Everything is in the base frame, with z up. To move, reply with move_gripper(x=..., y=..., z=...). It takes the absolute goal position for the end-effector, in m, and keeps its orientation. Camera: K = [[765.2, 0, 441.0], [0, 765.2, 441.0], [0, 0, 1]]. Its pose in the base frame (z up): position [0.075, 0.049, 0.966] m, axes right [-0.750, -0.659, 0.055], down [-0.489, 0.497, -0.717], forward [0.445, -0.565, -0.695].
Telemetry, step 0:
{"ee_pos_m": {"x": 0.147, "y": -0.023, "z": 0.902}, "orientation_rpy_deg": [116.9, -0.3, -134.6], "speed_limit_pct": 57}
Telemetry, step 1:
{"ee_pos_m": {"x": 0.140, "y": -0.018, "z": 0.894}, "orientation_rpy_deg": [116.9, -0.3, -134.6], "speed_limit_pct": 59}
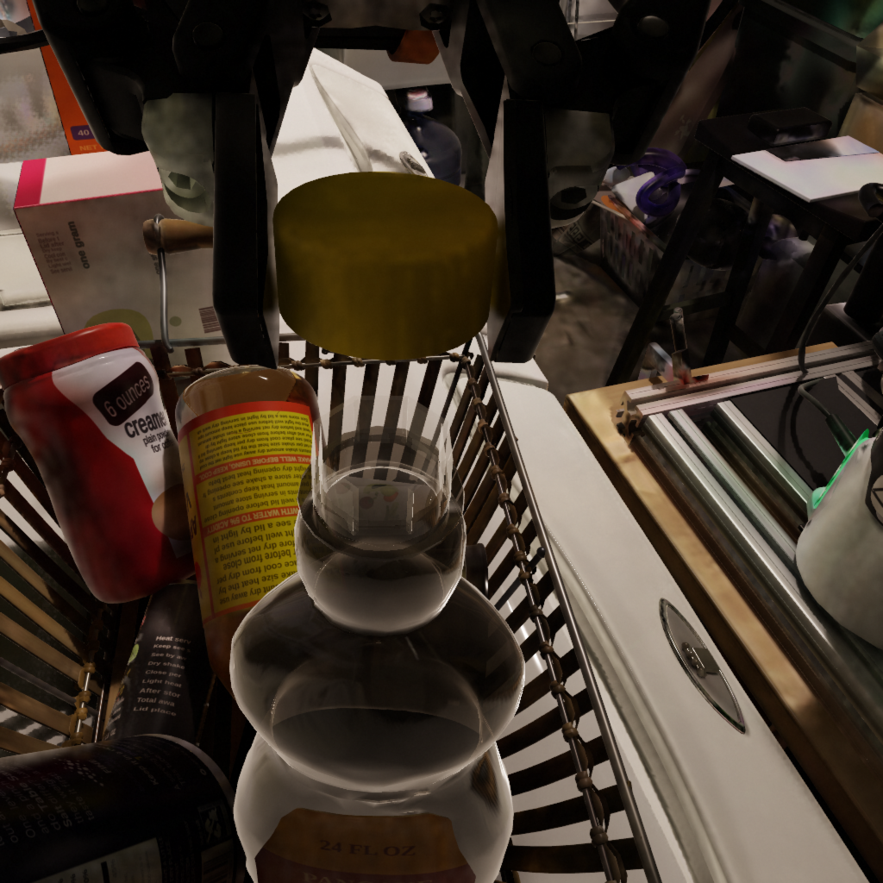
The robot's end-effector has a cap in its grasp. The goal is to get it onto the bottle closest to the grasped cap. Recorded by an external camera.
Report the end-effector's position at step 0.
{"x": 0.147, "y": -0.023, "z": 0.902}

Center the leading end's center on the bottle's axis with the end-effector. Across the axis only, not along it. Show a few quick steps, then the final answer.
Now at {"x": 0.140, "y": -0.018, "z": 0.894}
Move by {"x": 0.001, "y": -0.001, "z": 0.000}
x: 0.140 + 0.001 = 0.141
y: -0.018 - 0.001 = -0.019
z: 0.894 + 0.000 = 0.894
Final answer: move_gripper(x=0.141, y=-0.019, z=0.894)

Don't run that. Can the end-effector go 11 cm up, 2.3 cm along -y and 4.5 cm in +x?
move_gripper(x=0.185, y=-0.041, z=1.004)
